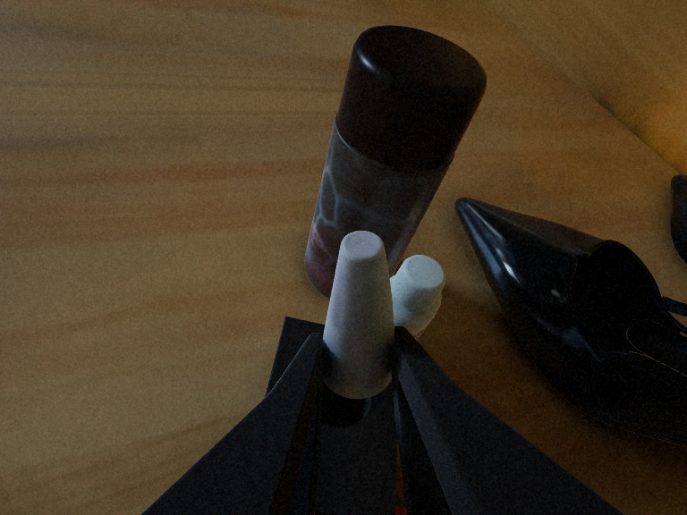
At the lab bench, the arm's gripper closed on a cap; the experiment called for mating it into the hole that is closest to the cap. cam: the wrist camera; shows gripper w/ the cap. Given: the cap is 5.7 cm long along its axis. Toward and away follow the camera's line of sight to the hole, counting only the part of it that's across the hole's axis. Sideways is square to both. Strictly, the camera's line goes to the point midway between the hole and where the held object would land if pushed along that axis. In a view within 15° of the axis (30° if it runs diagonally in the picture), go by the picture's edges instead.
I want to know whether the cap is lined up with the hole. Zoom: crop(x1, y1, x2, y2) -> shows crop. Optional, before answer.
crop(220, 150, 560, 490)
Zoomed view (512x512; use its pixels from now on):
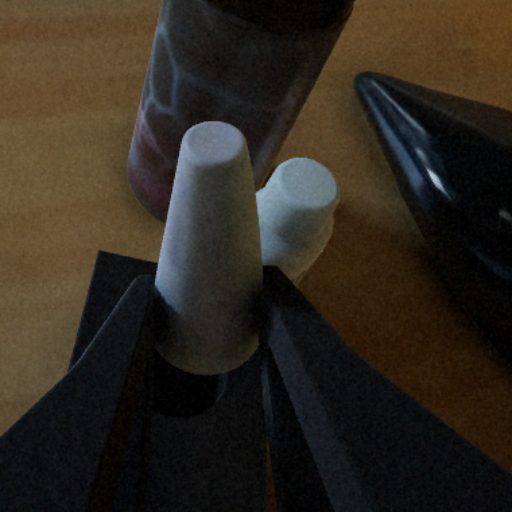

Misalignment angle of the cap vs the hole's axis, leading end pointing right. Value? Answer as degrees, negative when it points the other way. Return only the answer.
+11

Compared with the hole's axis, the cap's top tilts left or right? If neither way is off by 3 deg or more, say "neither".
Left

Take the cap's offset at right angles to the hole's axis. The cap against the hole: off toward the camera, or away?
away

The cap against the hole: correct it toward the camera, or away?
toward the camera
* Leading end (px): [205, 324]
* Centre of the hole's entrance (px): [177, 366]
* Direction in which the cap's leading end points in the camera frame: [0.00, 0.64, 0.76]
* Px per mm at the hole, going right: 4.4
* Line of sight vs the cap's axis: 25 deg

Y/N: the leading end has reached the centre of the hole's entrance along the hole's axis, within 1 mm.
No
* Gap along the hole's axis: 20.6 mm
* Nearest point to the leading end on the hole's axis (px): [196, 330]
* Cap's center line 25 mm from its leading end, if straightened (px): [238, 265]
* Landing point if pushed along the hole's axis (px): [185, 360]
